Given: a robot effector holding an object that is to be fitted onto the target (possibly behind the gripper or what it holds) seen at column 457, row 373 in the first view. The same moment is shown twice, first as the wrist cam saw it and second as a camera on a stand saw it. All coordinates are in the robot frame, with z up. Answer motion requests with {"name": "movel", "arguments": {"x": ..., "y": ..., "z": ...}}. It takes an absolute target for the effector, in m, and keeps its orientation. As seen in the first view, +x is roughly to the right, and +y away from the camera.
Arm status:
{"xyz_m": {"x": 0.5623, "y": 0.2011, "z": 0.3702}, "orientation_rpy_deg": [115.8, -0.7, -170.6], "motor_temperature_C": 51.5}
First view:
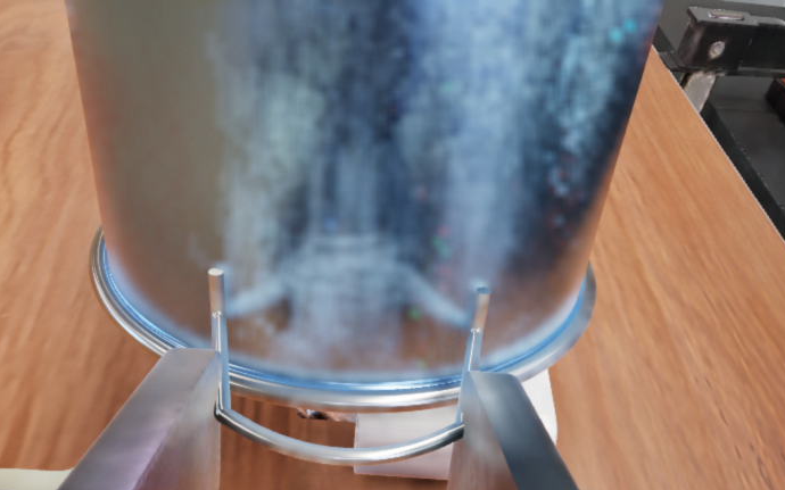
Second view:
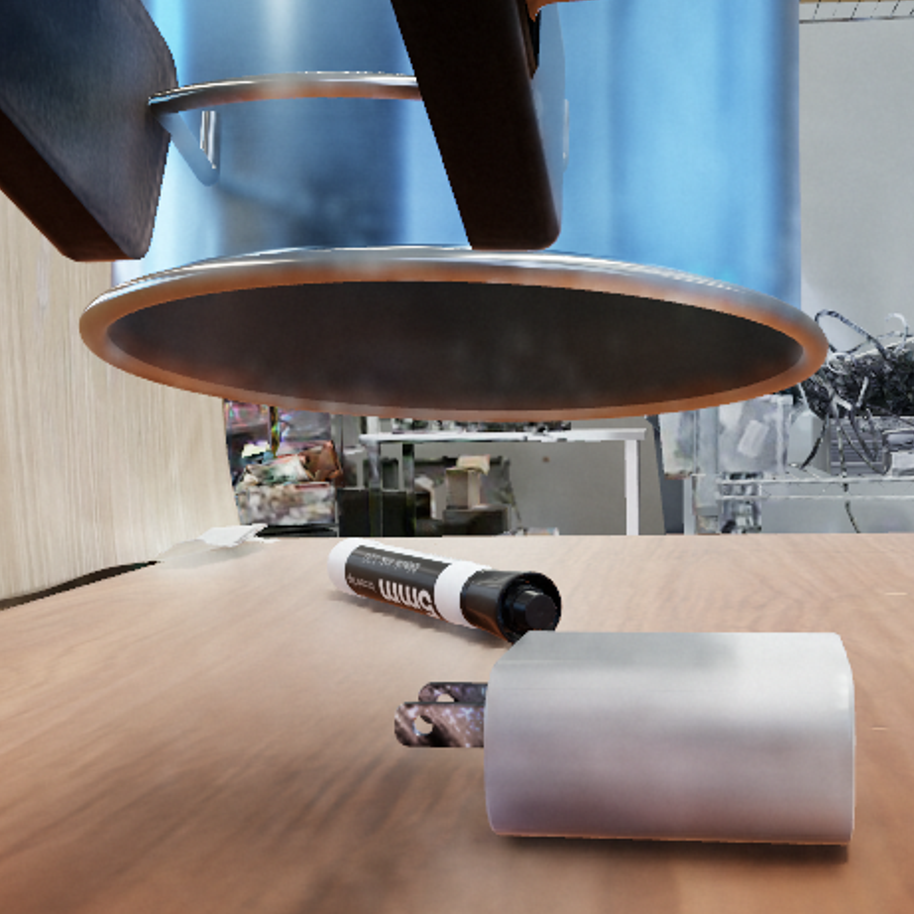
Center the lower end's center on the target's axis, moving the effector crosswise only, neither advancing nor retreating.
{"name": "movel", "arguments": {"x": 0.5890, "y": 0.2104, "z": 0.3702}}
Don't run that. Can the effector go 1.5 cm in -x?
{"name": "movel", "arguments": {"x": 0.5473, "y": 0.2011, "z": 0.3702}}
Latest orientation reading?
[115.8, -0.7, -170.6]
